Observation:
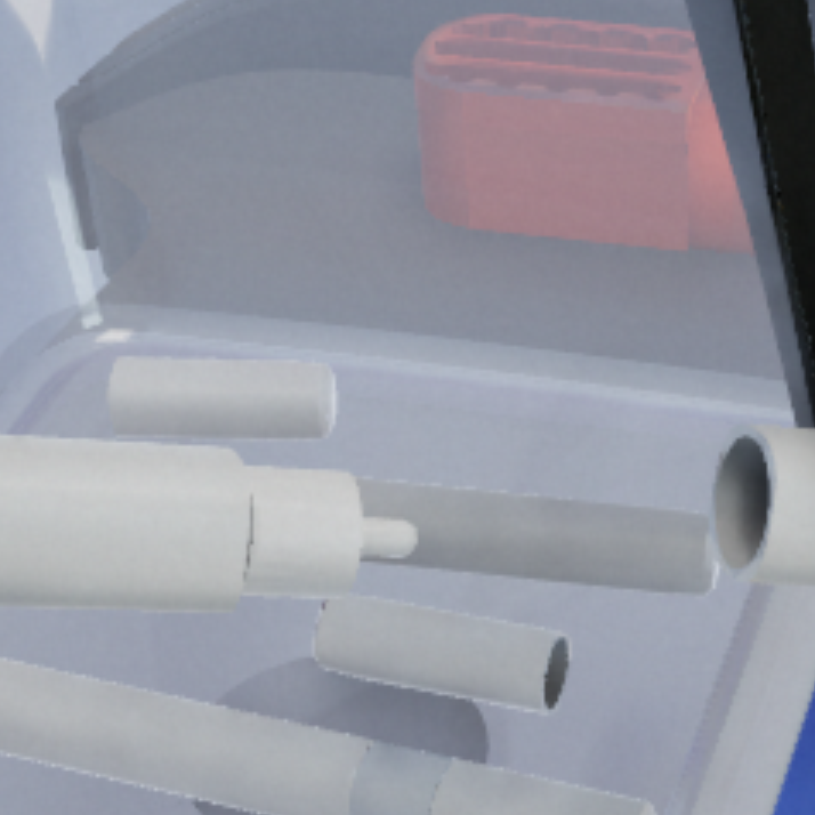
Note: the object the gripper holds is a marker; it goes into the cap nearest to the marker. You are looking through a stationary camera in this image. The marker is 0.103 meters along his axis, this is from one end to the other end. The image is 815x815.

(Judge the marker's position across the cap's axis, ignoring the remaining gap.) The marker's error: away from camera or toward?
Away from the camera.
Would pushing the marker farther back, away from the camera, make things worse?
Yes
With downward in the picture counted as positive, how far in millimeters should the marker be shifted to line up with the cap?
-4.7 mm
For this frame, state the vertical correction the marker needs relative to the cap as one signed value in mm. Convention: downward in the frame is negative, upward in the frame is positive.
+4.7 mm
